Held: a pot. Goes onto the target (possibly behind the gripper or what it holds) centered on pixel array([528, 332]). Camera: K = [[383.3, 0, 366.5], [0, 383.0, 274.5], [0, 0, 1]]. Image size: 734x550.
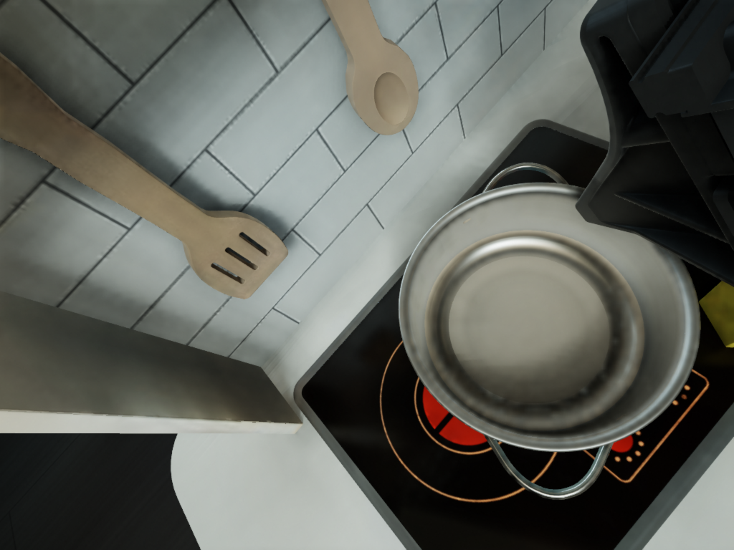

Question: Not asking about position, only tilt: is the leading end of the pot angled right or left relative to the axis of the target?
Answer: left

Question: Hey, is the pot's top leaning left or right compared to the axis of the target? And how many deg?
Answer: right, 4°

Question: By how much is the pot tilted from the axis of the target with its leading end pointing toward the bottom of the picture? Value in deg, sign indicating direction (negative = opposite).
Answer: -5

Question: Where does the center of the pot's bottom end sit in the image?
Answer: (524, 325)

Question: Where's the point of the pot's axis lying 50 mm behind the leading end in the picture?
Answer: (531, 303)

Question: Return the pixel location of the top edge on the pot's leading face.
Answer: (510, 245)

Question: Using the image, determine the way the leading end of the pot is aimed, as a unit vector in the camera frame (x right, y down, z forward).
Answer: [0.30, 0.32, 0.90]

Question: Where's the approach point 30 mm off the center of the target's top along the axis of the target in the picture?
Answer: (527, 318)

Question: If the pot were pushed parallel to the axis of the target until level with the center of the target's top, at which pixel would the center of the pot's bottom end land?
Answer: (524, 333)

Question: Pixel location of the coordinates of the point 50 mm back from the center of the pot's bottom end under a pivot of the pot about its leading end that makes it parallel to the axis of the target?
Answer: (521, 295)

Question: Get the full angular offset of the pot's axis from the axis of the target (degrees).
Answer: 6°
